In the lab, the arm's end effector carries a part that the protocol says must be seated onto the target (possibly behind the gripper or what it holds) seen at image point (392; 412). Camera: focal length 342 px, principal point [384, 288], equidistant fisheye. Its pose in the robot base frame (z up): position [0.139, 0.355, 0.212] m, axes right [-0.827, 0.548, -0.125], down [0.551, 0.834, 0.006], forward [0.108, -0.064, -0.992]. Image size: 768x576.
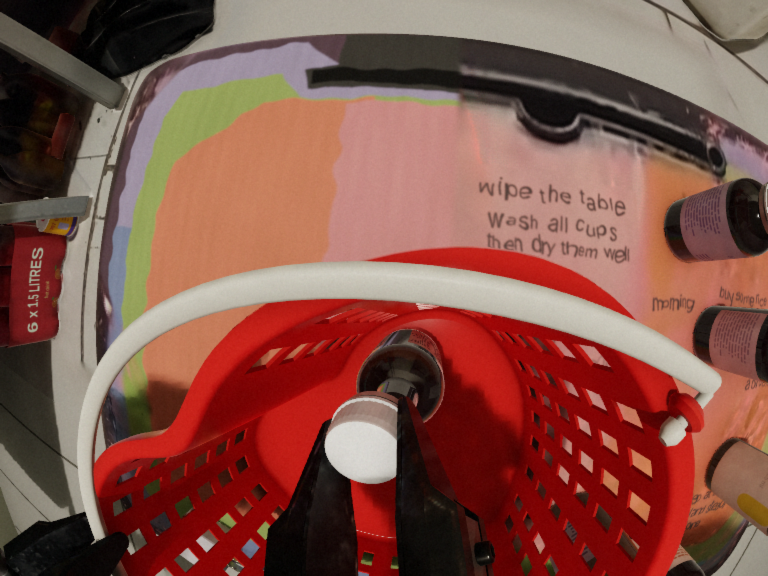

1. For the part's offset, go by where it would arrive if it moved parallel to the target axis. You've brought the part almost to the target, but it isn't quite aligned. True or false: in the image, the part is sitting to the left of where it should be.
True
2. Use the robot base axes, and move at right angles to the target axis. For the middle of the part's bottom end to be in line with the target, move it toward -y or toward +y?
+y
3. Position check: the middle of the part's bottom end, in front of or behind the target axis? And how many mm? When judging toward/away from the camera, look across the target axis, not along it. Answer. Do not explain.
in front, 1 mm
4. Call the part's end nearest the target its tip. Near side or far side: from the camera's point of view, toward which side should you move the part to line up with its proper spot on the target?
Far side
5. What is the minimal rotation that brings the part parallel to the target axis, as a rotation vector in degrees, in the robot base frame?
[6, -10, 0]
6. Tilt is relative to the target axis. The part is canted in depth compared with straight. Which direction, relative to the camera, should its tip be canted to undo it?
Away from the camera
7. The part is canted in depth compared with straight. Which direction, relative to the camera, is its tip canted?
Toward the camera
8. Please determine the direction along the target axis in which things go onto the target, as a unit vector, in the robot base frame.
[0.00, 0.00, -1.00]
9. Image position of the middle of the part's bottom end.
[376, 422]
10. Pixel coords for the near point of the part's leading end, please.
[386, 392]
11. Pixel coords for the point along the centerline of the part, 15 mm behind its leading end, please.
[363, 454]
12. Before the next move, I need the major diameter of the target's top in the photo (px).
45 px
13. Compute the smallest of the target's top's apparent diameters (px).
41 px
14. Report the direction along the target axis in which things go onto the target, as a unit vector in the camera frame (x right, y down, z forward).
[0.13, -0.01, 0.99]
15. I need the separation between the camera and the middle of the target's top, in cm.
11.2 cm
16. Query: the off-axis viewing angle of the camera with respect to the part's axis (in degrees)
36°
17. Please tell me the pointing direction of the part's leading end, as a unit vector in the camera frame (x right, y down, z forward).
[0.20, -0.19, 0.96]
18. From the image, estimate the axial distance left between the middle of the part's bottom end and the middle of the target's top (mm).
14 mm
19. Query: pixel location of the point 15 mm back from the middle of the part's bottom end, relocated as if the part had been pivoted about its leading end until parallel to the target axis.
[367, 445]
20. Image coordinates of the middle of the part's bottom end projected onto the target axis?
[387, 430]
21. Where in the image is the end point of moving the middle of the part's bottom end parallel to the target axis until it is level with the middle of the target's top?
[383, 406]
